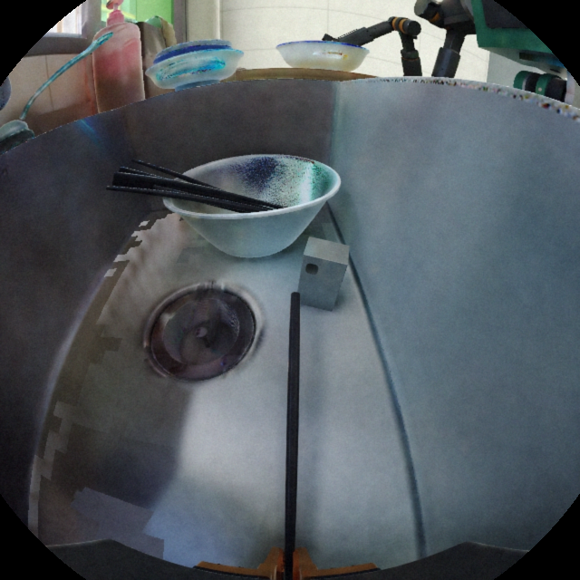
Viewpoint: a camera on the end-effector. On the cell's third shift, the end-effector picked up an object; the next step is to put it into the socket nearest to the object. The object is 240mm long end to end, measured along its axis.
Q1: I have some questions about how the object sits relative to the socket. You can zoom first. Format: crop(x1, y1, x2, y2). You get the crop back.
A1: crop(260, 240, 360, 340)
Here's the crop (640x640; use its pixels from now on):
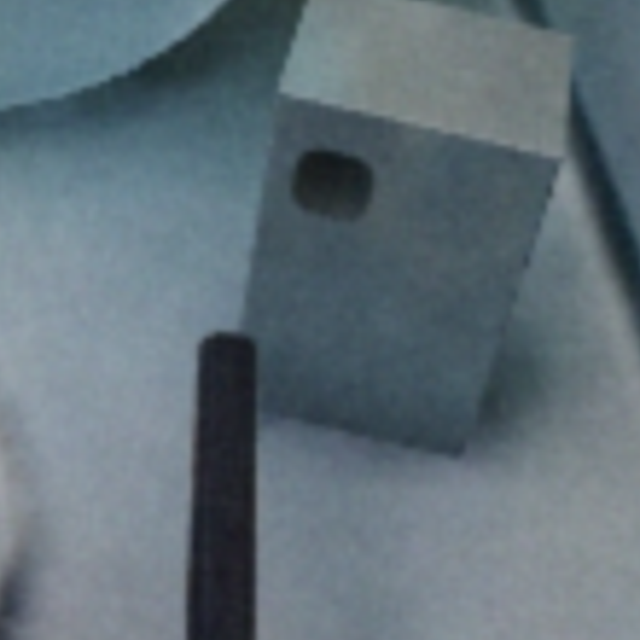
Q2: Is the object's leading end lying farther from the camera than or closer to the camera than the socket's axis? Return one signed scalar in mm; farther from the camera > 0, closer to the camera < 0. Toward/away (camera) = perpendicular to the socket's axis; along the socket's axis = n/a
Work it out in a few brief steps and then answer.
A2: Leading end at (226, 347), socket at (332, 185)
Gap along the axis ≈ 27.3 mm
Pushed straight in, it lands at (272, 199)
Its miss has a component of 30.0 px farther from the camera
Scale that way ≈ 5.82 px/mm
Offset = 30.0 / 5.82 = 5.2 mm
=> 5.2
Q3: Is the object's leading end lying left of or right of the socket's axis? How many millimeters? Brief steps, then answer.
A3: Leading end at (226, 347), socket at (332, 185)
Gap along the axis ≈ 27.3 mm
Pushed straight in, it lands at (272, 199)
Its miss has a component of 53.8 px left
Scale that way ≈ 7.77 px/mm
Offset = 53.8 / 7.77 = 6.9 mm
=> 6.9 mm left
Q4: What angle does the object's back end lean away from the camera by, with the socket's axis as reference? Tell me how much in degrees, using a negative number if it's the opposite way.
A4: 6
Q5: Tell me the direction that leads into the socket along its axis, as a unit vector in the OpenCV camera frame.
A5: [0.23, -0.69, 0.68]
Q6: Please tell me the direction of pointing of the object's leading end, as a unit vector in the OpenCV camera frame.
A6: [0.02, -0.80, 0.60]
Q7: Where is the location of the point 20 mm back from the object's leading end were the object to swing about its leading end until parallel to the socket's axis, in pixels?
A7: (186, 476)
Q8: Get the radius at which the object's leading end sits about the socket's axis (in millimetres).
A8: 8.6
